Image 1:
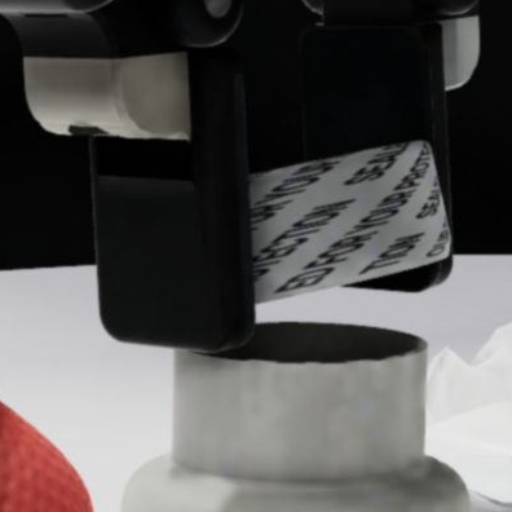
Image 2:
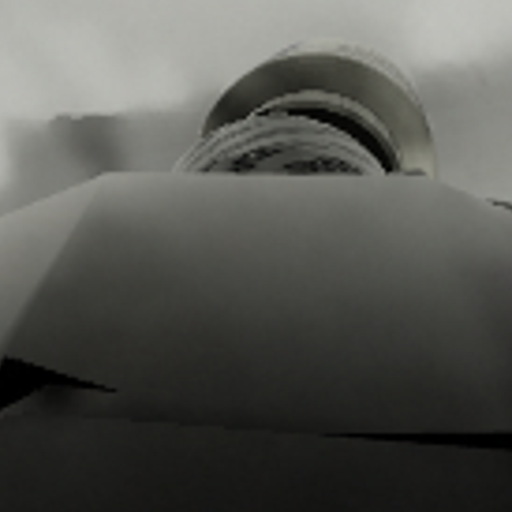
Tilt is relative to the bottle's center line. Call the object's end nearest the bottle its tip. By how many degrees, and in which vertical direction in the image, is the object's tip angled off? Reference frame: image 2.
13.7° up

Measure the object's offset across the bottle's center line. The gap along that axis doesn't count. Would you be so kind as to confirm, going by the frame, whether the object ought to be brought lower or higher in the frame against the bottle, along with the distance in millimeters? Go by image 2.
Higher, 3 mm

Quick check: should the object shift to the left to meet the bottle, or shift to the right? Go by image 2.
It should shift to the right.

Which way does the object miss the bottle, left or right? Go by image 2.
left

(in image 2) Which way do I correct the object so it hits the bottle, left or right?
right

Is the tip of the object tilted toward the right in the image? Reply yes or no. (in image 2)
no

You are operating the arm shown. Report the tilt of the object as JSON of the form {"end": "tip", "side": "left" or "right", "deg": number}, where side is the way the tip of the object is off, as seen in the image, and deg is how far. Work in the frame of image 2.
{"end": "tip", "side": "left", "deg": 5.8}

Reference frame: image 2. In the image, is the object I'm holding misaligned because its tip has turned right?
No
